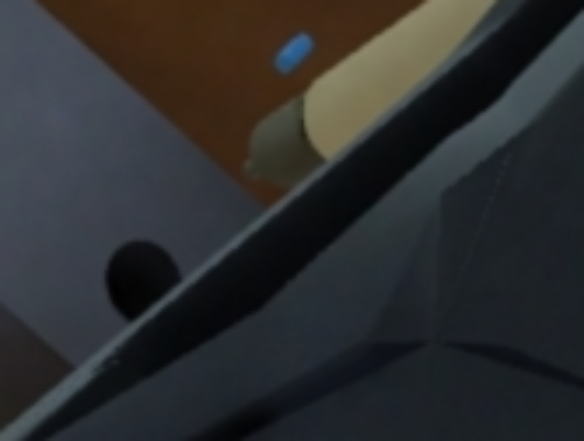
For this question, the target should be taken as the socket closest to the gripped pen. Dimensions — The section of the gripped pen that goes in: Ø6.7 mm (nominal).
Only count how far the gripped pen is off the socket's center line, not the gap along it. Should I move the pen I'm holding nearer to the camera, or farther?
I should move it nearer.
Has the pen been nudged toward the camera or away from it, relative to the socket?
Away from it
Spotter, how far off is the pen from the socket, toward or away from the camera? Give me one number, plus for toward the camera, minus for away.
-4 mm
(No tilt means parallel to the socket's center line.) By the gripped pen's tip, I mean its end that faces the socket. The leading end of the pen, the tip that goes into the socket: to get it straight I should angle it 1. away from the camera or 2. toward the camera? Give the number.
2
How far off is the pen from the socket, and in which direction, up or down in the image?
4 mm up
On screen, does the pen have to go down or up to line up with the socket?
Down
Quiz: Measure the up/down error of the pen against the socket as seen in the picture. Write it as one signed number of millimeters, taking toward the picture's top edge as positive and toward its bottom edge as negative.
+4 mm
